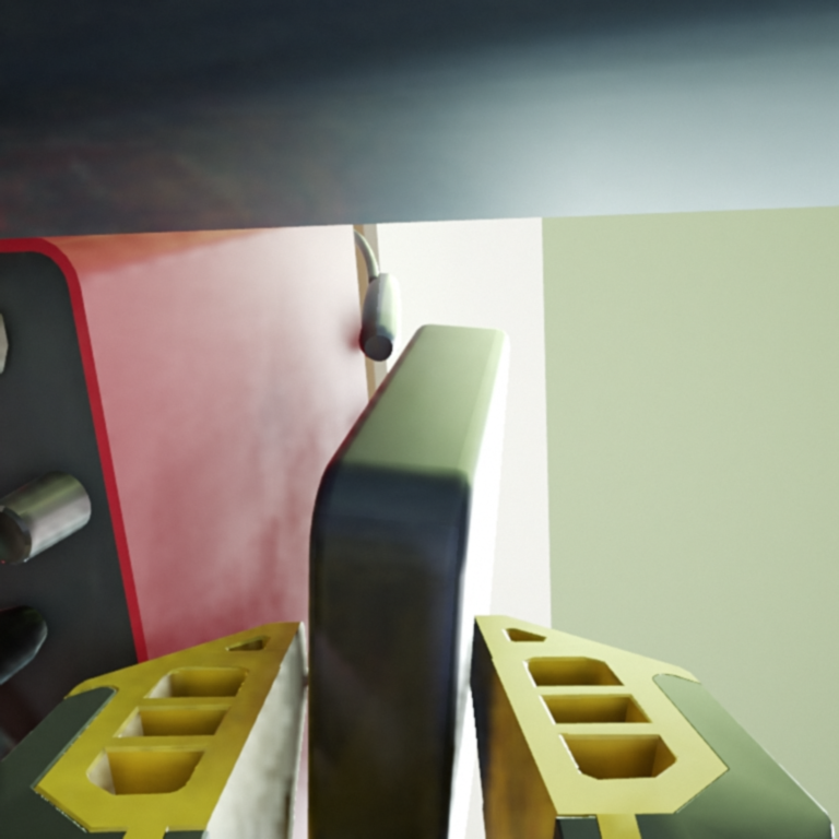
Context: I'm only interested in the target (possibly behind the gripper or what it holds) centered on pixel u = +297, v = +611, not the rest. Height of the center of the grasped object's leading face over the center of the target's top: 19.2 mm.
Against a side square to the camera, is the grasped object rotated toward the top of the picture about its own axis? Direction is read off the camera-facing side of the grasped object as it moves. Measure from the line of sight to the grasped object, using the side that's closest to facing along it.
No
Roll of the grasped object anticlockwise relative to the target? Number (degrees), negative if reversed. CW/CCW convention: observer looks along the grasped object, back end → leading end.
-0.1
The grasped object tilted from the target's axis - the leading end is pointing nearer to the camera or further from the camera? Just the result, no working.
Nearer
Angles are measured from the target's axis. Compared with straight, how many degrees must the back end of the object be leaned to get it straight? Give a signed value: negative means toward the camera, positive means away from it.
-11.8°
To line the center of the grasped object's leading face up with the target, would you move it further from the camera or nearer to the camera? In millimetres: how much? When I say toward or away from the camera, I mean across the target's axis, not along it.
Further, 6 mm
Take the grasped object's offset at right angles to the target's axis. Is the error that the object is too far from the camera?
No
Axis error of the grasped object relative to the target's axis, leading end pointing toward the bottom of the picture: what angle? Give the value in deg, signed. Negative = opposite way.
-0.5
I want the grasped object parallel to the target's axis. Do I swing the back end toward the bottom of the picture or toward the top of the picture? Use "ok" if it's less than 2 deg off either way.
ok
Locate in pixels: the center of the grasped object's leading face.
(372, 626)
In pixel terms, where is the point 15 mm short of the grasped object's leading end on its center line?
(447, 635)
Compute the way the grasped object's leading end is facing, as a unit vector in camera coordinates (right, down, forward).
[-0.99, -0.09, 0.12]
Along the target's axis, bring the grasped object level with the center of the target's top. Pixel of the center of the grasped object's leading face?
(284, 617)
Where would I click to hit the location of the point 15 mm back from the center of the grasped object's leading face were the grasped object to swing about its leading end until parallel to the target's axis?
(445, 634)
